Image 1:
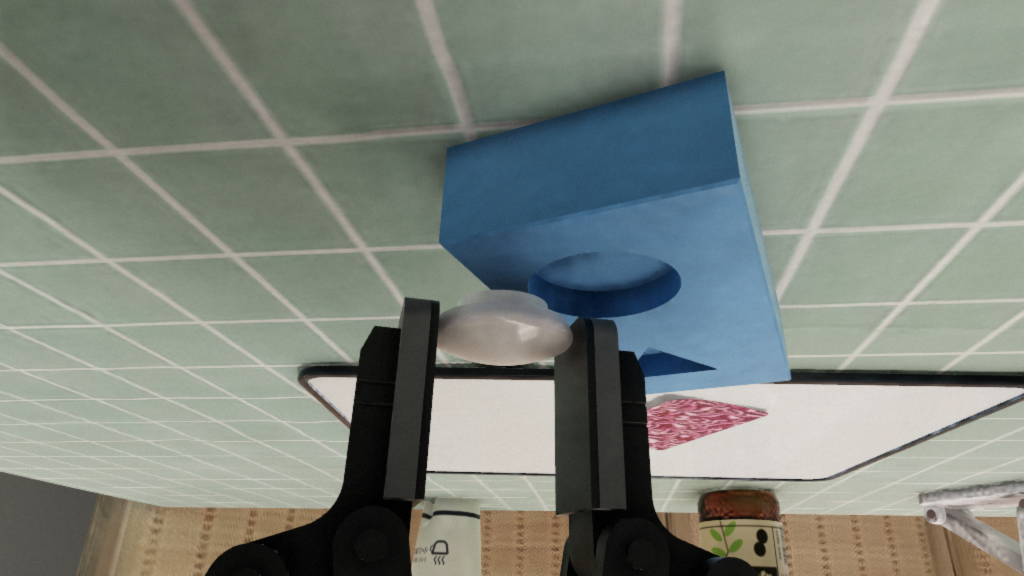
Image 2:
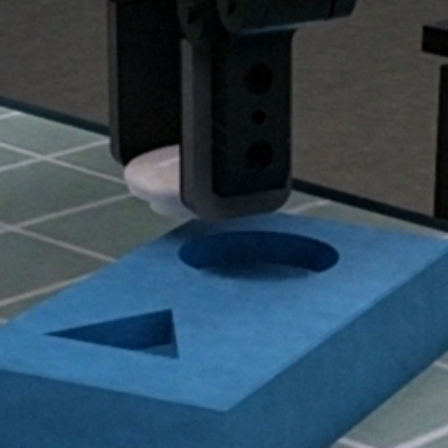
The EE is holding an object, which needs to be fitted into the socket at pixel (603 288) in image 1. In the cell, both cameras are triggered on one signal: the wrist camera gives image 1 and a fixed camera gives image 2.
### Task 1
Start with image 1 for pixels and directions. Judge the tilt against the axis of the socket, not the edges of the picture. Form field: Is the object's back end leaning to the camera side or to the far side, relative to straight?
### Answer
The back end leans 3.3° to the far side.
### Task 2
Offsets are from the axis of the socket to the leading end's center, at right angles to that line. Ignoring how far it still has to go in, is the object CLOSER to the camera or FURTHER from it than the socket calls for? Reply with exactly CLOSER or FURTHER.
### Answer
CLOSER
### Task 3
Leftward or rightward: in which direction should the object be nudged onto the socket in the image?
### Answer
Rightward
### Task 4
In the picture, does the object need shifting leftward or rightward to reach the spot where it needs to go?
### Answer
It needs shifting rightward.
